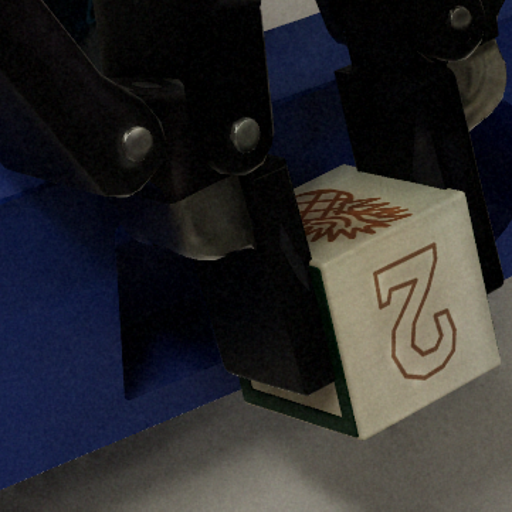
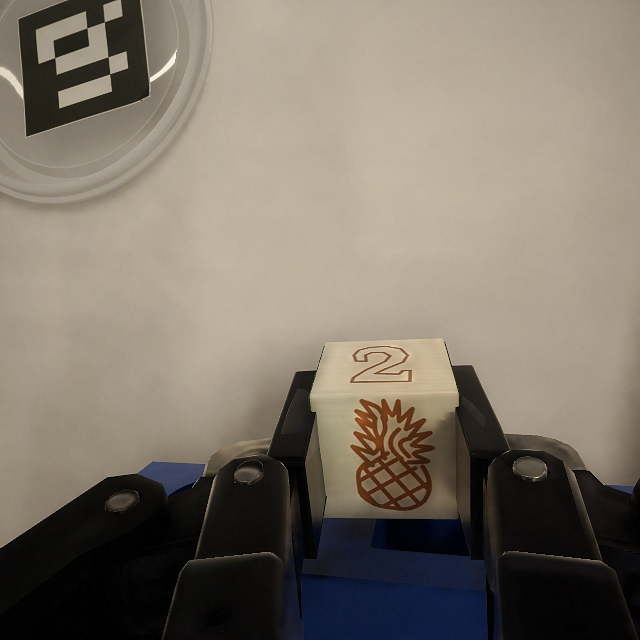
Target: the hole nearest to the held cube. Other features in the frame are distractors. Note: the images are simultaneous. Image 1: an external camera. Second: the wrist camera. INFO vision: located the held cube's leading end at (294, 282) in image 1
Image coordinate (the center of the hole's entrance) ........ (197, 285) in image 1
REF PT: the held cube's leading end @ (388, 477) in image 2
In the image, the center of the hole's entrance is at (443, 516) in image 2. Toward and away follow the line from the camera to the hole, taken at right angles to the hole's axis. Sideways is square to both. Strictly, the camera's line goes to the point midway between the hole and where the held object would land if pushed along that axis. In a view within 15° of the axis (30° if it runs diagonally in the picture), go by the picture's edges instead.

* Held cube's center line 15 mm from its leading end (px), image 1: (354, 299)
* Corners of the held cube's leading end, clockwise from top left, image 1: (200, 233), (345, 161), (383, 329), (242, 404)
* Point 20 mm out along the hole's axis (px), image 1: (278, 329)
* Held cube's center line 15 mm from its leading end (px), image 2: (385, 421)
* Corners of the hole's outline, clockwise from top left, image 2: (384, 483), (504, 490), (522, 560), (370, 548)
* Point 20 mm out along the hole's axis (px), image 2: (442, 434)
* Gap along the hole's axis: 8.5 mm
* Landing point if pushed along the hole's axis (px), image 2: (389, 511)
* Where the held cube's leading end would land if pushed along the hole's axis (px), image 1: (260, 264)

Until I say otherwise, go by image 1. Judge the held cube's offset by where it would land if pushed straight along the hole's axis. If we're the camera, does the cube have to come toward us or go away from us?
toward us

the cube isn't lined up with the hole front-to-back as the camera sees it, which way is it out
back, away from the camera

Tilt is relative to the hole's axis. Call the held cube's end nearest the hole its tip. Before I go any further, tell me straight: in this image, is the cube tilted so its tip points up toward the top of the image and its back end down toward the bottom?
No

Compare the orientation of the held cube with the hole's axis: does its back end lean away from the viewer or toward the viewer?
Toward

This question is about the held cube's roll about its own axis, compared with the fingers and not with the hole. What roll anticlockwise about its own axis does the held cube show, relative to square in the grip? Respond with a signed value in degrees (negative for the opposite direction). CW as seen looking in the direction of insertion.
-1

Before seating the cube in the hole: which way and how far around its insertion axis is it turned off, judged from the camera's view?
counterclockwise 5°

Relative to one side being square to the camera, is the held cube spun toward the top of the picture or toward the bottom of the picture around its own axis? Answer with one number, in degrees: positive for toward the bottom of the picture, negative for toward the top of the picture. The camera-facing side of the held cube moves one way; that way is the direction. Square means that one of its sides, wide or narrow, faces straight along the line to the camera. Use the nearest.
36

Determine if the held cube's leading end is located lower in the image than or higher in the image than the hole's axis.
Higher
